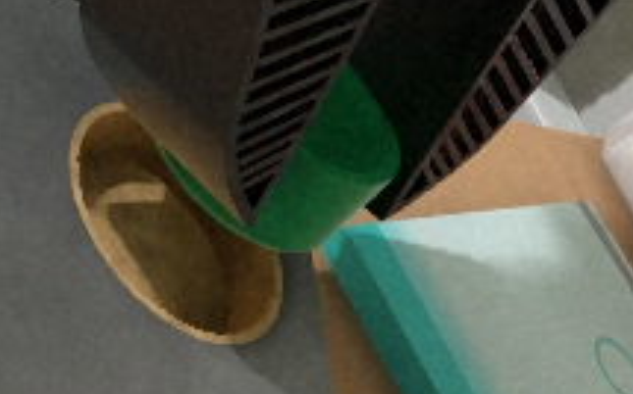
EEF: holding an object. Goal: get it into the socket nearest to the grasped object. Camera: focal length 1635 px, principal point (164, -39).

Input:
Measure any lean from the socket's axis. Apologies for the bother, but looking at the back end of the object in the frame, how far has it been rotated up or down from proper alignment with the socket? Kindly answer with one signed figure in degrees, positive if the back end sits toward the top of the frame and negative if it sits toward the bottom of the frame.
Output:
+5.8°
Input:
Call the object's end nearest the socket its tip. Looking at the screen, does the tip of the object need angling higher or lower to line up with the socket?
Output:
Higher
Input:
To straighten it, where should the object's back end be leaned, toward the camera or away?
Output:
It should be leaned toward the camera.
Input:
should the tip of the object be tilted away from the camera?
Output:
yes
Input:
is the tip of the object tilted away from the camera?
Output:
no
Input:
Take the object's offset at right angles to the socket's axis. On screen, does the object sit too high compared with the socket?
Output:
Yes
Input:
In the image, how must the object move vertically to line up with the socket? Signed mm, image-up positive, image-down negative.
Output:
-0.9 mm
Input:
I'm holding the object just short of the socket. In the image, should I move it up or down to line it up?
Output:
down
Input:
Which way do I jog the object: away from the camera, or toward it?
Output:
toward
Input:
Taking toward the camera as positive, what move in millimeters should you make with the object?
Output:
10.8 mm
